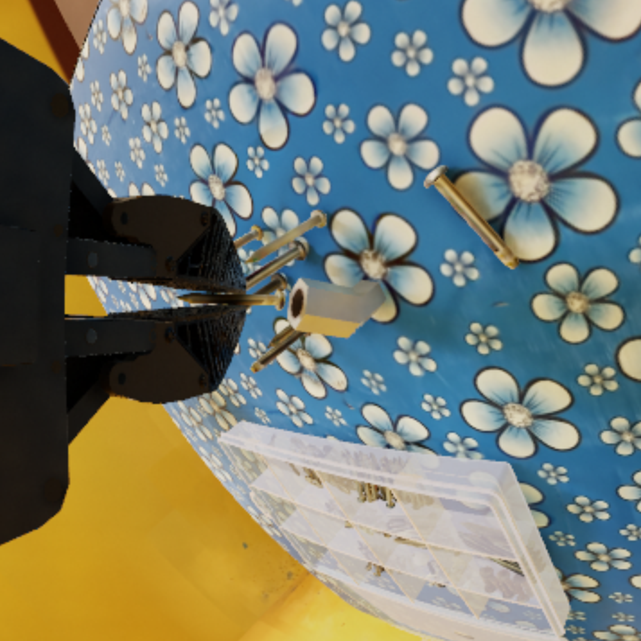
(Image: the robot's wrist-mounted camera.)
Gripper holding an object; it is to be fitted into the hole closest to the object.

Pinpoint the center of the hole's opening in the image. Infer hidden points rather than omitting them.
(297, 303)

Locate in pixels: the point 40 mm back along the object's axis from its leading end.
(195, 298)

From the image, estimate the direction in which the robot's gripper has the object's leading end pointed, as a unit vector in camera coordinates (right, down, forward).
[0.83, 0.07, 0.55]

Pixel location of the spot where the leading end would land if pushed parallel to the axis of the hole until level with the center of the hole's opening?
(294, 302)

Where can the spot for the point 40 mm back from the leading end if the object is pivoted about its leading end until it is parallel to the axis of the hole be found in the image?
(196, 282)

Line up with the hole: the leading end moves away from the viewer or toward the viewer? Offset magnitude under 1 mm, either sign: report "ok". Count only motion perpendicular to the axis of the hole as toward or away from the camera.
toward

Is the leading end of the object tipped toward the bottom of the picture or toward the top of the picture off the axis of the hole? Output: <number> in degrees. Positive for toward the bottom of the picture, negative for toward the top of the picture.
-9
